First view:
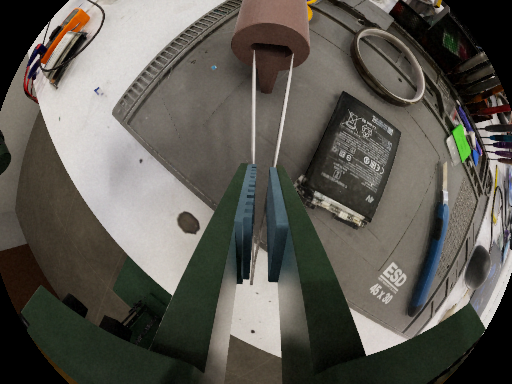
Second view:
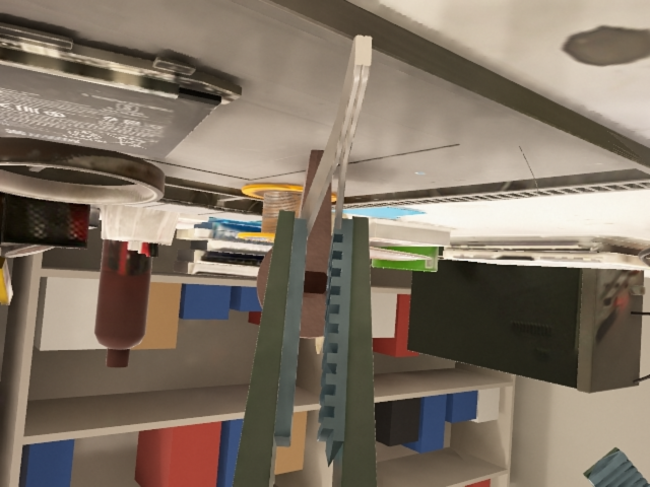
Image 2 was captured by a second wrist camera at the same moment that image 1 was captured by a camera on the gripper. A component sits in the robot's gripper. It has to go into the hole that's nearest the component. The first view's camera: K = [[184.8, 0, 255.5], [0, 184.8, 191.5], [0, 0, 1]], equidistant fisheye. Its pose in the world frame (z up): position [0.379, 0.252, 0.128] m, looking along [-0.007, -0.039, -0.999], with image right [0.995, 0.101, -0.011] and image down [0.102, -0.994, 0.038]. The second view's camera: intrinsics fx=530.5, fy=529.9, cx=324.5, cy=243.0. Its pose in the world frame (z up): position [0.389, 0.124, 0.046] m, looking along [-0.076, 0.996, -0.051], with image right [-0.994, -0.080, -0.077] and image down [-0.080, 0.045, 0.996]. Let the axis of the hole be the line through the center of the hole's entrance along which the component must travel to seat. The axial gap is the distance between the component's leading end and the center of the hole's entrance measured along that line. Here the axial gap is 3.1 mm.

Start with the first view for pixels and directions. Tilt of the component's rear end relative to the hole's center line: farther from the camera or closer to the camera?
farther
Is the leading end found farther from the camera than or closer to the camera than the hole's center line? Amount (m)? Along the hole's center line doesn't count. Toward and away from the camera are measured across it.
closer, 0.003 m
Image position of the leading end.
[273, 51]
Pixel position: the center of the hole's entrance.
[270, 50]
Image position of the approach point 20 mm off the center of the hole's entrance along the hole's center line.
[267, 80]
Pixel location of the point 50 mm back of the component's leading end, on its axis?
[264, 149]
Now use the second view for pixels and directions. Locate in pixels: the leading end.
[305, 291]
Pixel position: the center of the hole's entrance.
[310, 284]
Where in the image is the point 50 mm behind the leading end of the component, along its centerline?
[315, 251]
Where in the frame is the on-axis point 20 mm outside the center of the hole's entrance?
[313, 286]
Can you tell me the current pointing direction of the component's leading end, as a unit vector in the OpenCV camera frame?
[-0.09, 0.31, 0.95]
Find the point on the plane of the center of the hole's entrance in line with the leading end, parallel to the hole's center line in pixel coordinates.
[304, 291]
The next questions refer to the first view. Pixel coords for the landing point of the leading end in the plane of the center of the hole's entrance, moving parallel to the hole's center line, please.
[274, 47]
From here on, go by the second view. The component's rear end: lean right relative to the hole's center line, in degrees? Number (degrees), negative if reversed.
0.8
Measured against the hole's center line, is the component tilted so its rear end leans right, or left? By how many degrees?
right, 0.8°
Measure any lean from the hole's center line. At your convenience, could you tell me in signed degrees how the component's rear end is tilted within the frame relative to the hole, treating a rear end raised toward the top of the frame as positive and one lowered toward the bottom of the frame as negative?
+15.5°
